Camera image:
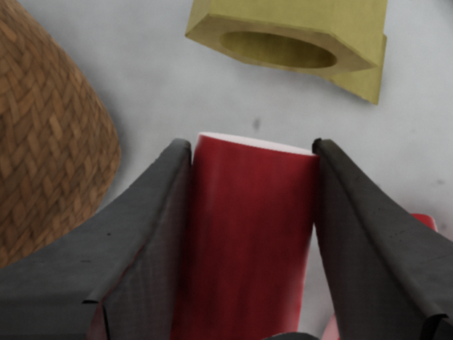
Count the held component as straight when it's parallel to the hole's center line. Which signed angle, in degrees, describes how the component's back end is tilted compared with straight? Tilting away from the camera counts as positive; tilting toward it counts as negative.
+4°

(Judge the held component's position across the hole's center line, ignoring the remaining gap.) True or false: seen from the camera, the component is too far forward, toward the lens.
True

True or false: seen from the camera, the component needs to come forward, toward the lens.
False

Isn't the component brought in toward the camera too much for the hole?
Yes
